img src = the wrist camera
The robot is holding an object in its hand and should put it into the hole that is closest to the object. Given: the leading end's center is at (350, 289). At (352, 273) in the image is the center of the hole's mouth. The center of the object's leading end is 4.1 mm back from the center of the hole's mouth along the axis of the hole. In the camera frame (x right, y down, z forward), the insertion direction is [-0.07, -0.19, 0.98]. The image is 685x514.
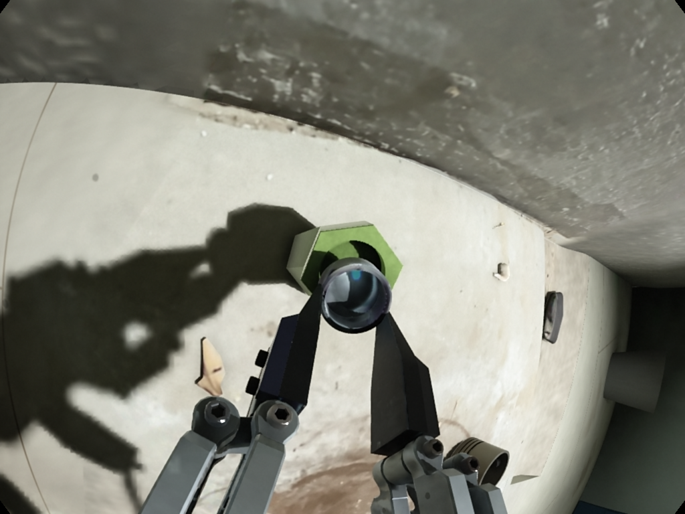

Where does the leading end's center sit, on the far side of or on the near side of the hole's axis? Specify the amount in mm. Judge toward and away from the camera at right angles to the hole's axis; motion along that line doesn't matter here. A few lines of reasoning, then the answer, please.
Leading end at (350, 289), hole at (352, 273)
Gap along the axis ≈ 4.1 mm
Pushed straight in, it lands at (349, 286)
Its miss has a component of 11.3 px to the far side
Scale that way ≈ 2.09 px/mm
Offset = 11.3 / 2.09 = 5.4 mm
Answer: Far side, 5.4 mm

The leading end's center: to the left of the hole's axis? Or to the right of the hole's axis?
Left
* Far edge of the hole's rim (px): (363, 302)
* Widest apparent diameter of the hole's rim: 67 px
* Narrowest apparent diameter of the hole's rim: 64 px
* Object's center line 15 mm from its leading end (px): (355, 300)
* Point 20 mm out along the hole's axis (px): (357, 285)
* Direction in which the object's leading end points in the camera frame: [-0.10, -0.18, 0.98]
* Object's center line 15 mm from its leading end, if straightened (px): (354, 300)
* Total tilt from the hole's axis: 2 degrees
